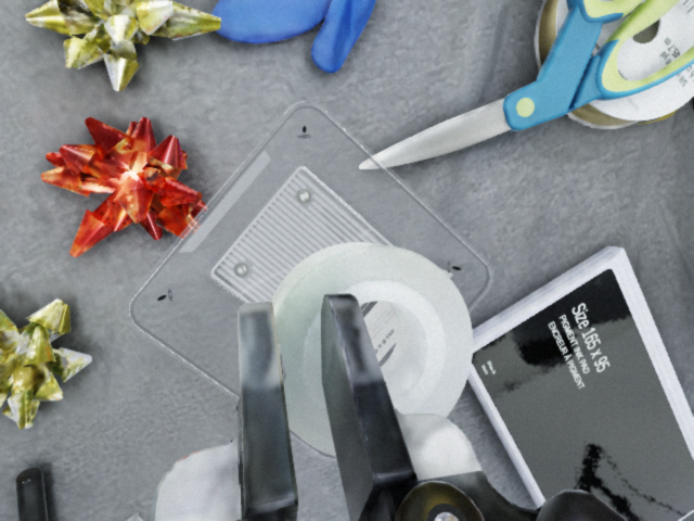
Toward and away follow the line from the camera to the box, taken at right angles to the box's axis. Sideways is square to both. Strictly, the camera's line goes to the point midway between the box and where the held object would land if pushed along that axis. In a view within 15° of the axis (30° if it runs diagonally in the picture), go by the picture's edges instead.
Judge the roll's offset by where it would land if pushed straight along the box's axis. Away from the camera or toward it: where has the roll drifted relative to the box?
Away from it
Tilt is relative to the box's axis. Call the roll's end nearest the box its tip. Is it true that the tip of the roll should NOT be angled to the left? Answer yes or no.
yes
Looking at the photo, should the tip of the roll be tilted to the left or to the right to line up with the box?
To the right.
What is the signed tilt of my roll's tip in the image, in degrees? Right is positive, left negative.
-6°
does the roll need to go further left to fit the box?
yes
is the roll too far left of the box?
no
